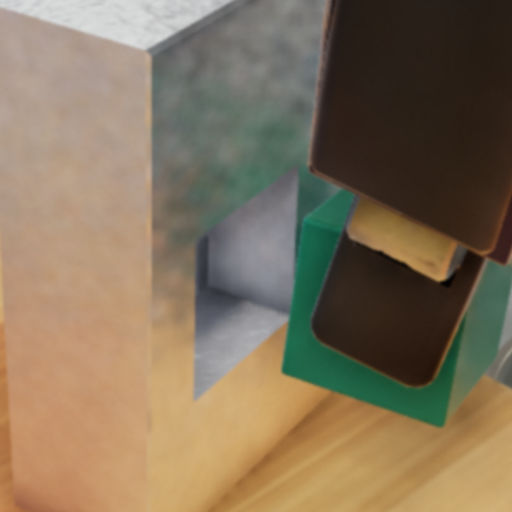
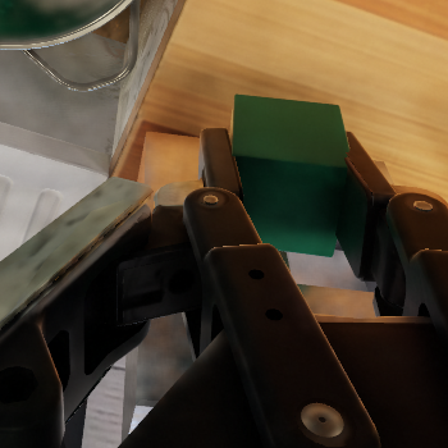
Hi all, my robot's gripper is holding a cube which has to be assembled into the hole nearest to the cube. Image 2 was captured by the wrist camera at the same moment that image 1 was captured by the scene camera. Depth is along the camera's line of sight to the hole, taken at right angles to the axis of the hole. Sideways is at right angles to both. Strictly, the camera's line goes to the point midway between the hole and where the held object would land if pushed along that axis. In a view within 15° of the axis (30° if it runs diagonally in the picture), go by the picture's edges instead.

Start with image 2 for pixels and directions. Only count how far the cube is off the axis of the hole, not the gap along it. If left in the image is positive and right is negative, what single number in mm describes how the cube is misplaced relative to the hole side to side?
+18.5 mm
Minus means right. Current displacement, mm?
18.5 mm
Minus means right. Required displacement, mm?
-18.5 mm
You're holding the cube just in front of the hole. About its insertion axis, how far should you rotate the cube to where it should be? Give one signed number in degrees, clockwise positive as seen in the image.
-7°
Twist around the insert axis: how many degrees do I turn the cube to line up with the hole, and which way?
7°, counterclockwise
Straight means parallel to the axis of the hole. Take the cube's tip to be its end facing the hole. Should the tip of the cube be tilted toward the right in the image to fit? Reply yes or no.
no
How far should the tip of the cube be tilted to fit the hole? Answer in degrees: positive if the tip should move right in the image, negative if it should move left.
-7°
